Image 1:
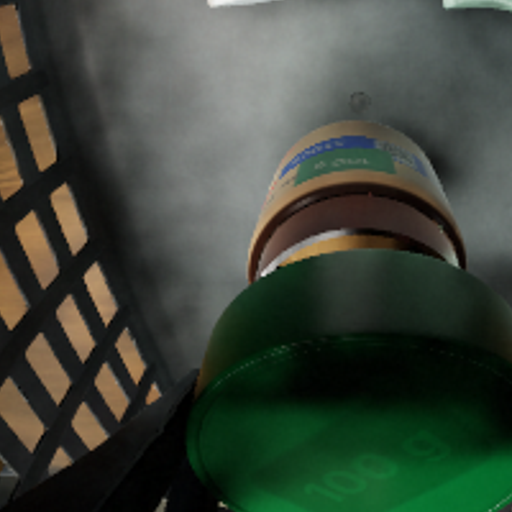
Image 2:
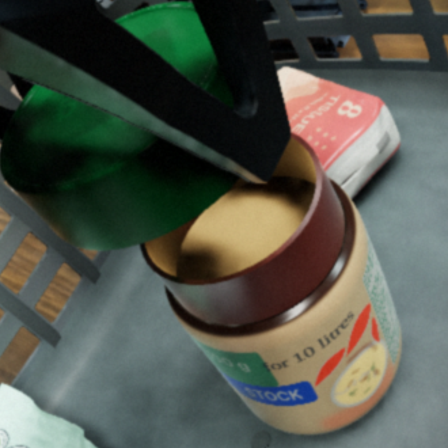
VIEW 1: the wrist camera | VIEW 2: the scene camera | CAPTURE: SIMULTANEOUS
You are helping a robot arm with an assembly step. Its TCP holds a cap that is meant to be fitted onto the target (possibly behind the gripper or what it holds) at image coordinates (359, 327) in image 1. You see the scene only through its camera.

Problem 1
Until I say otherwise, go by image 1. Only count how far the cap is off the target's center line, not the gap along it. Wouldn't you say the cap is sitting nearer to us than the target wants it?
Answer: Yes
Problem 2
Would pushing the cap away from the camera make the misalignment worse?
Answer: No
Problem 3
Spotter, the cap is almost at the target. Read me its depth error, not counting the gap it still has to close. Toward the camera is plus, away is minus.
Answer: +8.5 mm
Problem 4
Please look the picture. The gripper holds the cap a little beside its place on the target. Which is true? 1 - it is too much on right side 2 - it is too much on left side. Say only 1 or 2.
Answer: 1
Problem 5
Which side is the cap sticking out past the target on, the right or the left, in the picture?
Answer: right
